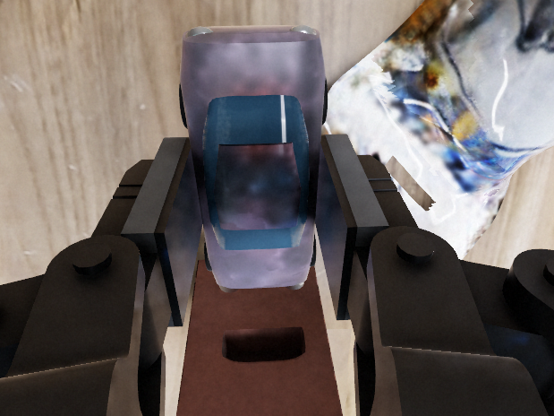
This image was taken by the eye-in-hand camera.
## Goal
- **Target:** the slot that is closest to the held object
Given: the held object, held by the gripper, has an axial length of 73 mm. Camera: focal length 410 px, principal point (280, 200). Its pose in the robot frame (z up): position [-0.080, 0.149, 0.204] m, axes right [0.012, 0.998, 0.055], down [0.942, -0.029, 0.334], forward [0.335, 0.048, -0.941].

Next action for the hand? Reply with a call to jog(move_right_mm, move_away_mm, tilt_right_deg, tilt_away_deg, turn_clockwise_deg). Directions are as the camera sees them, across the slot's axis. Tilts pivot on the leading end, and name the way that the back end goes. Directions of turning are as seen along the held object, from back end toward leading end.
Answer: jog(0.0, 9.3, 0, 4, 0)
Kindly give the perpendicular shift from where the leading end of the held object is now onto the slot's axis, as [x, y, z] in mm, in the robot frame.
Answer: [-2.5, -0.1, -8.9]
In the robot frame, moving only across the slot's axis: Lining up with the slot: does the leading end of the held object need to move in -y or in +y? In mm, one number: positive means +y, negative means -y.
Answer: 0
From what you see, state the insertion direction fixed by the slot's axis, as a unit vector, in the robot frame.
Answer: [0.96, 0.00, -0.27]
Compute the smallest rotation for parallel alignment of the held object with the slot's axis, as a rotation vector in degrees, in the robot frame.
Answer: [0, -4, 0]
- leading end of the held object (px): (262, 284)
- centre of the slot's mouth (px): (263, 344)
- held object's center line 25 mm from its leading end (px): (259, 220)
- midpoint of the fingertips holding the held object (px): (257, 185)
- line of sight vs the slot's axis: 35.6°
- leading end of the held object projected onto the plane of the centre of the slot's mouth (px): (264, 367)
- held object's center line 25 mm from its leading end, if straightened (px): (260, 216)
